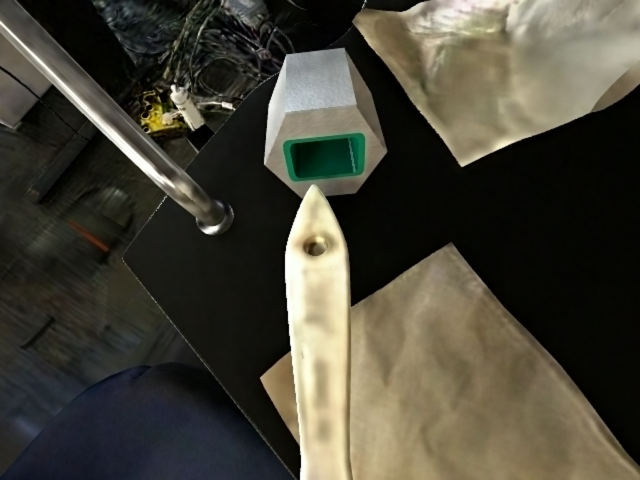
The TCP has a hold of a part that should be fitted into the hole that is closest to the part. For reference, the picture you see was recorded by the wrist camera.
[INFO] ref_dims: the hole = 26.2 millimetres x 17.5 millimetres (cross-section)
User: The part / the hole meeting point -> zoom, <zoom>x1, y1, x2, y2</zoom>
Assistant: <zoom>130, 50, 430, 350</zoom>
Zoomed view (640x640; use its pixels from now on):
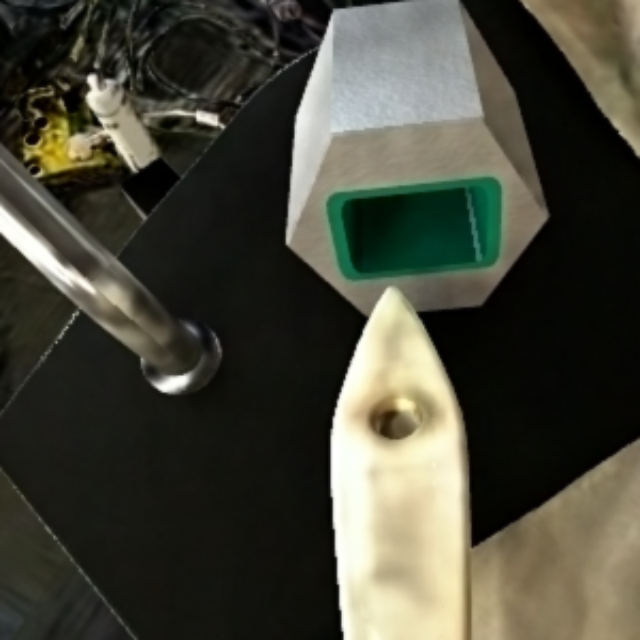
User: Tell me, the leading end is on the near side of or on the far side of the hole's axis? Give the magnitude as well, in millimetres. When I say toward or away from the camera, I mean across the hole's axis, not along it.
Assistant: far side, 9.4 mm
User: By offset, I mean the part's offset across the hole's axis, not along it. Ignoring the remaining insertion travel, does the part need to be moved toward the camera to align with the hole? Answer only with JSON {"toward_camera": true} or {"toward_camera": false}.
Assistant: {"toward_camera": true}
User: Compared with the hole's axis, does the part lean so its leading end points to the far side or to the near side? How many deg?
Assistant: near side, 1°
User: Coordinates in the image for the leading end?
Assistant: [394, 306]
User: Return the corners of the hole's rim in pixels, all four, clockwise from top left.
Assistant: [338, 200], [488, 184], [486, 261], [353, 274]
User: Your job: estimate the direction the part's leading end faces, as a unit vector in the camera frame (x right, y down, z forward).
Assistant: [-0.05, -0.82, 0.57]
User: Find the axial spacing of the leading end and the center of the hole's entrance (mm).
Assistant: 9.3 mm
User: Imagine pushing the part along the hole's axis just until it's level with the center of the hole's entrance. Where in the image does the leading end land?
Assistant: [392, 272]
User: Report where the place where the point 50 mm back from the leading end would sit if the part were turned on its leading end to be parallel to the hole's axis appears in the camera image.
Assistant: [409, 555]
